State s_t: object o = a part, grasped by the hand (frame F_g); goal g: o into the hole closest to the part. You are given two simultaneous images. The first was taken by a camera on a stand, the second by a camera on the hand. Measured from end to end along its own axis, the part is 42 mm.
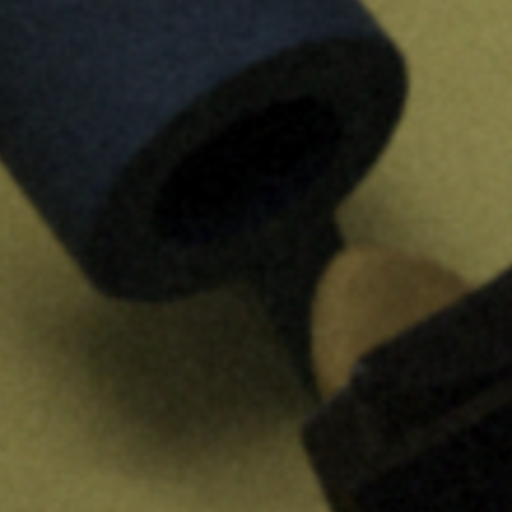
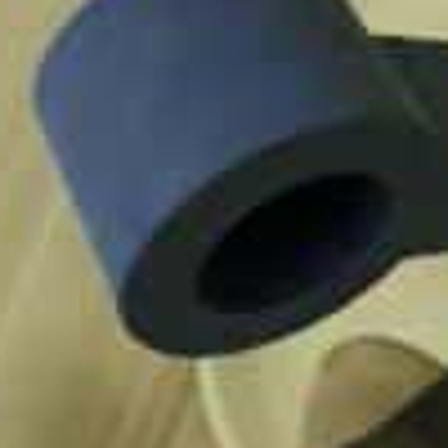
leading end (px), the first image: x=347, y=252
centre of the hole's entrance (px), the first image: x=249, y=171
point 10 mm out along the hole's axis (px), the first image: x=299, y=237
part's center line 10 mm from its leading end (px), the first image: x=393, y=325
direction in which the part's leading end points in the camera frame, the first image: [-0.52, -0.76, 0.40]
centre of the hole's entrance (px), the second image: x=295, y=243
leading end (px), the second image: x=341, y=345
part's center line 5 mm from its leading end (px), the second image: x=360, y=385
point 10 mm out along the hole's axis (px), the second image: x=331, y=309
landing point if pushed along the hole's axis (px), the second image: x=278, y=229
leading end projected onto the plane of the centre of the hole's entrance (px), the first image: x=263, y=142
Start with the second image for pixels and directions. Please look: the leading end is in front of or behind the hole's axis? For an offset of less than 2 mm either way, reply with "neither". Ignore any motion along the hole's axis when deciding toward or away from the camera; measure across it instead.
in front
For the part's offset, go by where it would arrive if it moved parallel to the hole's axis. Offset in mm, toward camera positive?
4.5 mm
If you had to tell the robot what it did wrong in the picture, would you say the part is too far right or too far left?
I'd say it's too far left.
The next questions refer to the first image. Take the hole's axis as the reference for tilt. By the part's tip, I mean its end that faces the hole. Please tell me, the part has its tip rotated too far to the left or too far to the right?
Too far to the right.
